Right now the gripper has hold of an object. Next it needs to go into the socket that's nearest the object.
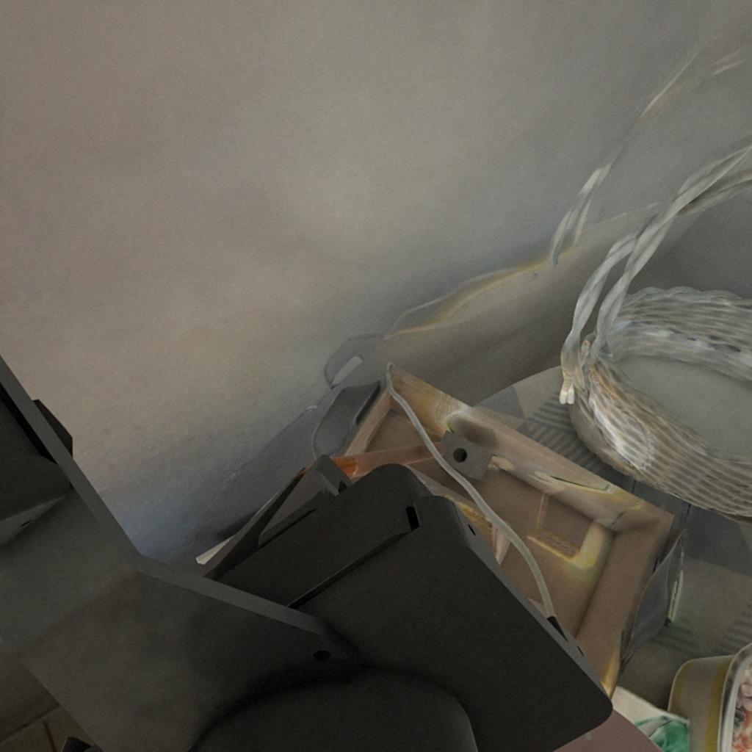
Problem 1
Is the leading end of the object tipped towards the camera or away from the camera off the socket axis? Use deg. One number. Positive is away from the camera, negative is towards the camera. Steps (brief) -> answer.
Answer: Leading end at (438, 449)
50 mm back along its center line: (414, 453)
If it were straight, that would be at (405, 437)
The difference has a component of 12.8 px towards the camera
At about 1.55 px/mm, that's 12.8 / 1.55 = 8.3 mm
Its rear end leans asin(8.3 / 50) = 10° that way, so its leading end points away from the camera
So: +10
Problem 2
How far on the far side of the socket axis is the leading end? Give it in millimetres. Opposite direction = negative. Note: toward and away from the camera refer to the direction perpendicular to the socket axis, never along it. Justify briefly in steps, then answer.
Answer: Leading end at (438, 449), socket at (459, 455)
Gap along the axis ≈ 30.3 mm
Pushed straight in, it lands at (455, 454)
Its miss has a component of 4.5 px away from the camera
Scale that way ≈ 1.34 px/mm
Offset = 4.5 / 1.34 = 3.4 mm
So: +3.4
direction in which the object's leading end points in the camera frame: [0.39, 0.07, 0.92]
